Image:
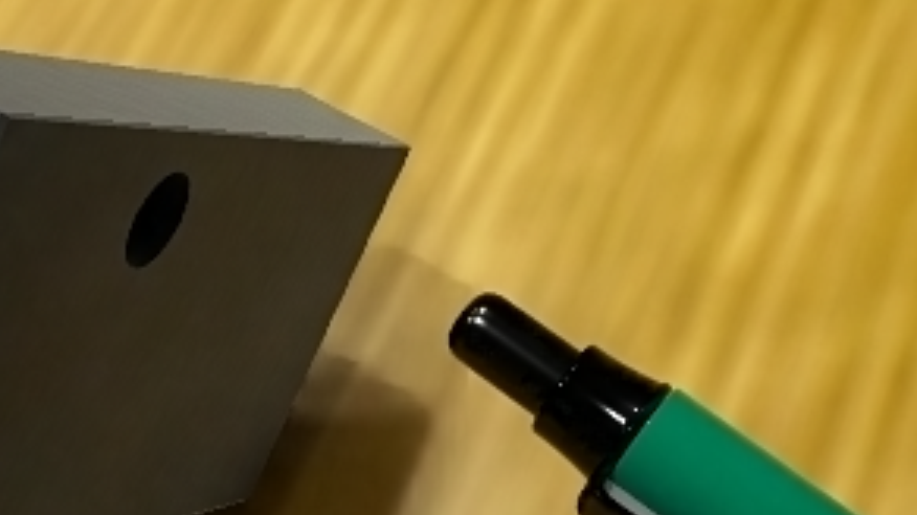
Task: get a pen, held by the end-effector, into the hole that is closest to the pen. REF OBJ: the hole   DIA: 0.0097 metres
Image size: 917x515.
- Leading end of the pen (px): [462, 315]
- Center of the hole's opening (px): [158, 220]
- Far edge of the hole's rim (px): [176, 229]
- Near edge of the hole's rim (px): [138, 210]
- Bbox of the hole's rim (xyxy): [125, 171, 189, 268]
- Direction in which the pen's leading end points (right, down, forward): [-0.81, -0.57, 0.15]
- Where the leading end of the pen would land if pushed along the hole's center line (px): [174, 161]
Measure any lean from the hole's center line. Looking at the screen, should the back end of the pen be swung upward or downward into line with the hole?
upward
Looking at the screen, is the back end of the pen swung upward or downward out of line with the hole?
downward
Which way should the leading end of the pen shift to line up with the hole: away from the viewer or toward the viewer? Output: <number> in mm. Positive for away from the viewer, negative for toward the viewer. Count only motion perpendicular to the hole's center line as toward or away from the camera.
3.0
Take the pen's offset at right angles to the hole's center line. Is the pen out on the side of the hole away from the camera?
No
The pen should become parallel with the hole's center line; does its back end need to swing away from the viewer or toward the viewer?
Toward
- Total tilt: 10.0°
